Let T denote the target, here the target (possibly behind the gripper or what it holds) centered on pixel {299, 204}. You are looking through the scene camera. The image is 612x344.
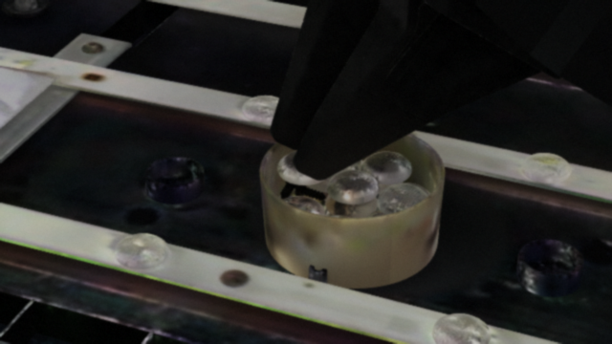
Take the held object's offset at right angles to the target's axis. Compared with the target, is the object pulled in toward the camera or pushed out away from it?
Pushed out
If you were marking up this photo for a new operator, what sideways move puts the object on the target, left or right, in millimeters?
Left, 1.2 mm
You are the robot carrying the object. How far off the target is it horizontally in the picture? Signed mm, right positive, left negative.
+1.2 mm
